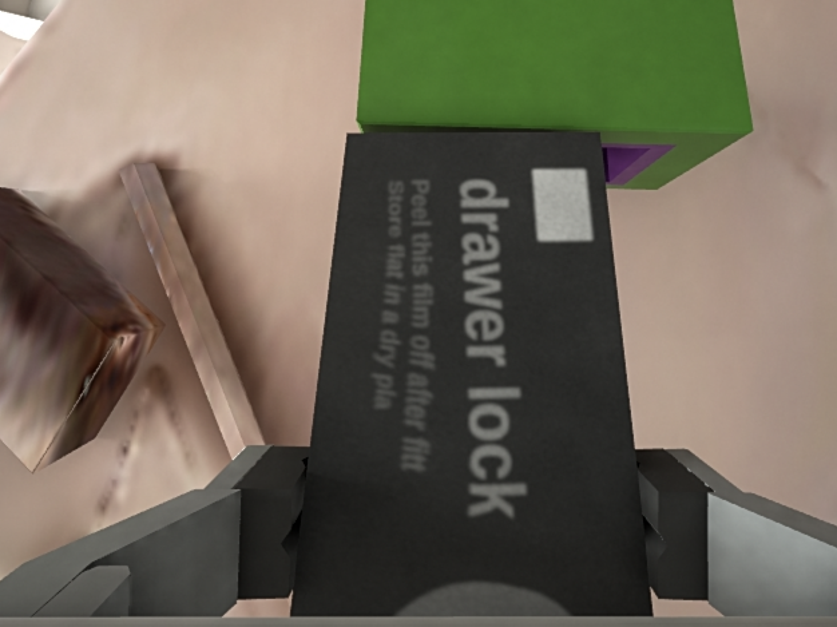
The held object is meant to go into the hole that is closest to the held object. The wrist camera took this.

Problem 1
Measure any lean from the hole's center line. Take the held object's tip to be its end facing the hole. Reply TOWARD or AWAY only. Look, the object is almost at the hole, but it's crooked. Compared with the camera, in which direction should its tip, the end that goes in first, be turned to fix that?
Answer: AWAY
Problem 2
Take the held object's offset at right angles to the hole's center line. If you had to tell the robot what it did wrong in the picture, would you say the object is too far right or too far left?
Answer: I'd say it's too far left.
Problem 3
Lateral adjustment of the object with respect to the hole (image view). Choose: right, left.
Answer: Right
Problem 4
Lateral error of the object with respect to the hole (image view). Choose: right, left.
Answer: Left
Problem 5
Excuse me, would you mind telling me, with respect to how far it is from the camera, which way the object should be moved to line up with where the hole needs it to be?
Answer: Farther from the camera
